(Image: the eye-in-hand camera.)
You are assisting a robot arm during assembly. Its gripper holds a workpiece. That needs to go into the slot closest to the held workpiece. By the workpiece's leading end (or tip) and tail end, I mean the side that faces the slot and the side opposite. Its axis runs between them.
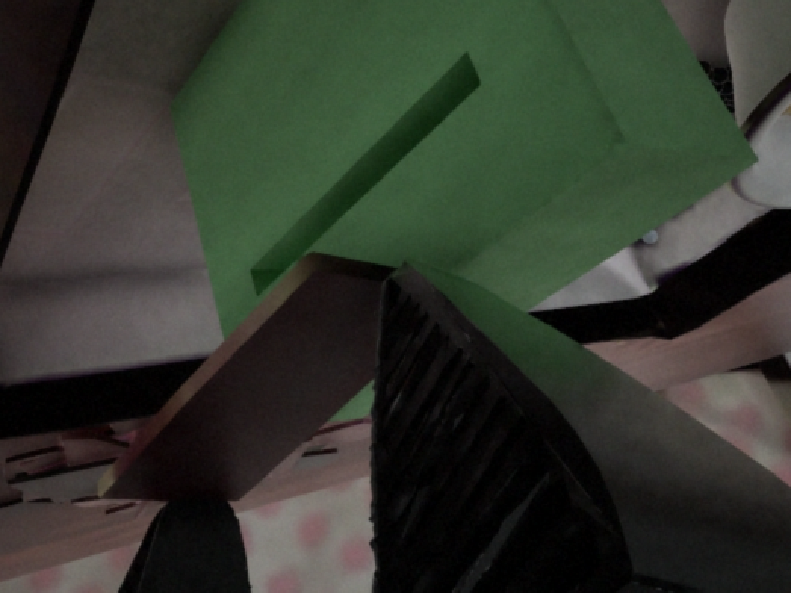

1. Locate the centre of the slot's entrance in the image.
(347, 191)
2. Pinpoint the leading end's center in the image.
(336, 406)
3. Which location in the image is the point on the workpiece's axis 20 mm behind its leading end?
(213, 395)
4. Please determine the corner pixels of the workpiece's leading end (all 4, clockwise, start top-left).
(236, 486), (460, 285), (466, 301), (238, 501)
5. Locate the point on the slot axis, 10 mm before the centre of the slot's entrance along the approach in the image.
(293, 187)
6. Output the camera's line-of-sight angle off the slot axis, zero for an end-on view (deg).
53°
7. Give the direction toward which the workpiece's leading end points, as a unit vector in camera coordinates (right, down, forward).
[0.83, 0.21, 0.52]
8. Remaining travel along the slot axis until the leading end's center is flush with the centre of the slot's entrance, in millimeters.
6.0 mm
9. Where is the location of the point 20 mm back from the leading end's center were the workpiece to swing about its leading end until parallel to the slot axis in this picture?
(212, 418)
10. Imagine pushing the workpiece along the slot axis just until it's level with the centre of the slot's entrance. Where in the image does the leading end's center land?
(369, 403)
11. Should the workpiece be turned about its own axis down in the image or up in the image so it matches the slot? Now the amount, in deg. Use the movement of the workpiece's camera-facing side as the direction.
Down, 7°
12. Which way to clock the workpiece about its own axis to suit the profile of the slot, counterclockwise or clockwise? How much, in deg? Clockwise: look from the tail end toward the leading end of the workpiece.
Clockwise, 7°
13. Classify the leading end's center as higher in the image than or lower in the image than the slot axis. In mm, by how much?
Lower, 31.4 mm
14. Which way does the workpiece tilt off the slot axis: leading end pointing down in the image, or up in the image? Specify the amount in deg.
Down, 8°
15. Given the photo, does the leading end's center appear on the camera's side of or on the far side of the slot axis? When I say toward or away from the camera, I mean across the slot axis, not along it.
Camera's side
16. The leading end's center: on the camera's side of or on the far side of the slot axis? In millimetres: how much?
Camera's side, 4.1 mm
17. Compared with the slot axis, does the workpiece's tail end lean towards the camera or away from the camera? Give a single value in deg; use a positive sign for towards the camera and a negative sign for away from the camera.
0
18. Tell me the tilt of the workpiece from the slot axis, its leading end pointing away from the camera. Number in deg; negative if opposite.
0
